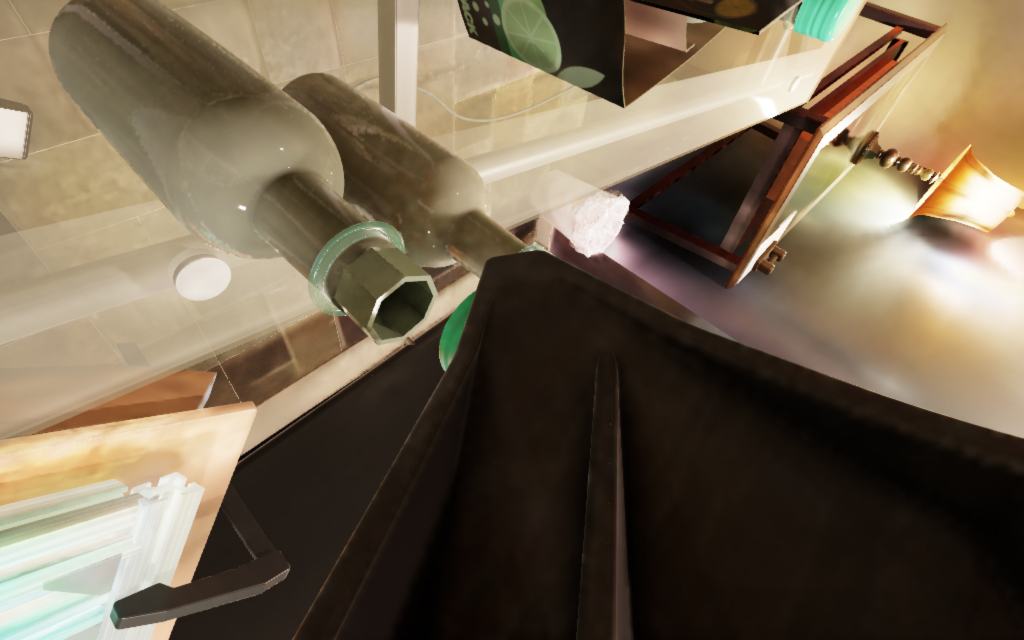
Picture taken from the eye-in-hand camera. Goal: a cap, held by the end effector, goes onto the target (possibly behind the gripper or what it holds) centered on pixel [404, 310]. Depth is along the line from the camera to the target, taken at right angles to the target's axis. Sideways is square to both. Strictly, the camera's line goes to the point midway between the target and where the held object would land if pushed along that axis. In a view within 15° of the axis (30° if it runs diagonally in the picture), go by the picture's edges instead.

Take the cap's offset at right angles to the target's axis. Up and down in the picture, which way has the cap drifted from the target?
Up
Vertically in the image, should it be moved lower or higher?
Lower
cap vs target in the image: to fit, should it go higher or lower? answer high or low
low
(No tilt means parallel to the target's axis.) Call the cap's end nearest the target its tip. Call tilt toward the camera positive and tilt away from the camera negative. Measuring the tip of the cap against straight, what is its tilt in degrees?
-17°
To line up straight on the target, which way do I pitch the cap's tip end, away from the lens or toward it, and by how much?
Toward the lens, 17°
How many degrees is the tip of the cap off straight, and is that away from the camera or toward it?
17°, away from the camera
